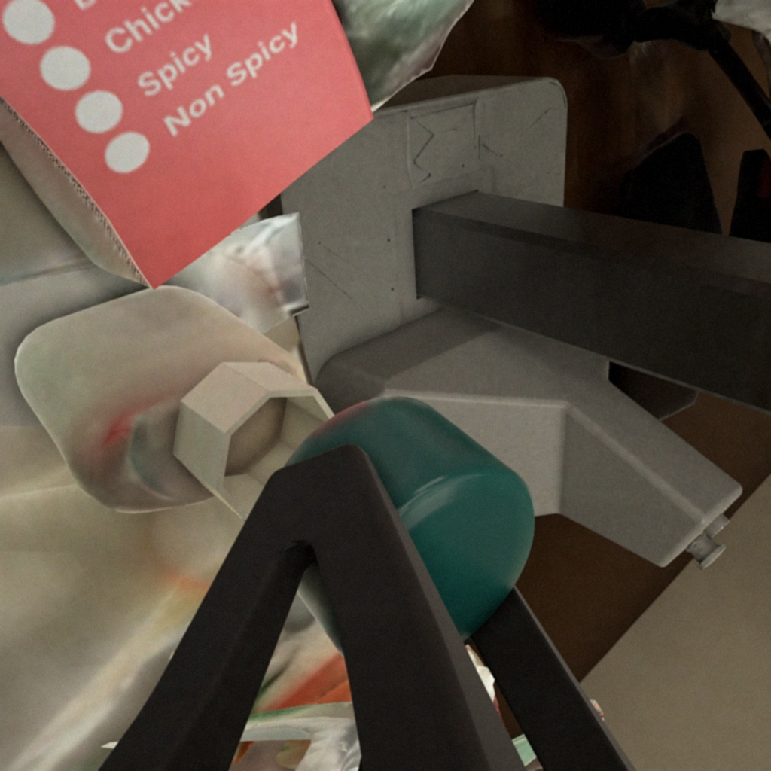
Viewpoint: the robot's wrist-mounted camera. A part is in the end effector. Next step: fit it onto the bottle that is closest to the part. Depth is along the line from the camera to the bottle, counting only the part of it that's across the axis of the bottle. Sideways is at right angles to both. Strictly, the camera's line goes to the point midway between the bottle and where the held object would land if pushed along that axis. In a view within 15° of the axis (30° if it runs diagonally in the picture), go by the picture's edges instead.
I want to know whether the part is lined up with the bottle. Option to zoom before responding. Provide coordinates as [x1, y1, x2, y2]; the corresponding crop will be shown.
[70, 170, 530, 630]
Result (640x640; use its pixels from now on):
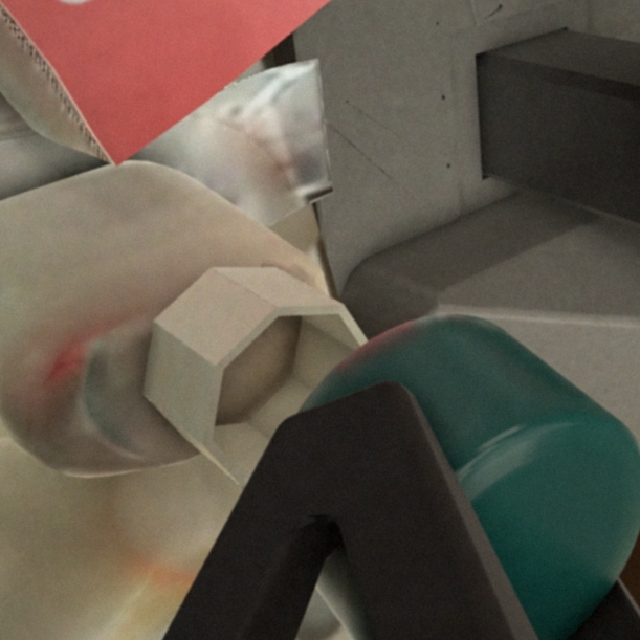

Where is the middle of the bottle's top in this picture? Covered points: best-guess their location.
(294, 397)

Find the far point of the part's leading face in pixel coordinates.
(486, 503)

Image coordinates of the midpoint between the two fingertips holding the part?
(446, 474)

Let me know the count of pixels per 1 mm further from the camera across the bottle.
5.2

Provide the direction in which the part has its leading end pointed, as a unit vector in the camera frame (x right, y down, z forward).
[-0.54, -0.44, 0.72]

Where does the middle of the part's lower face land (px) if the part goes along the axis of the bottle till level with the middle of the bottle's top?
(266, 354)

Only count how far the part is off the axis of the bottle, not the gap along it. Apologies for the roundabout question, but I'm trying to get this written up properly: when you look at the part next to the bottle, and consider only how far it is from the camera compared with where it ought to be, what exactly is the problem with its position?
It's too close to the camera

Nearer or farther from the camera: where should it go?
farther

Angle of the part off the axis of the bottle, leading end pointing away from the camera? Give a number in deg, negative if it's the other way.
1

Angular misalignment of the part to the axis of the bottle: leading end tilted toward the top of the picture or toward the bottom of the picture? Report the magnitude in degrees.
up, 9°

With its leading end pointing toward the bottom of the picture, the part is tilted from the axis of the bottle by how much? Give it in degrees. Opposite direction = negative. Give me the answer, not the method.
-9
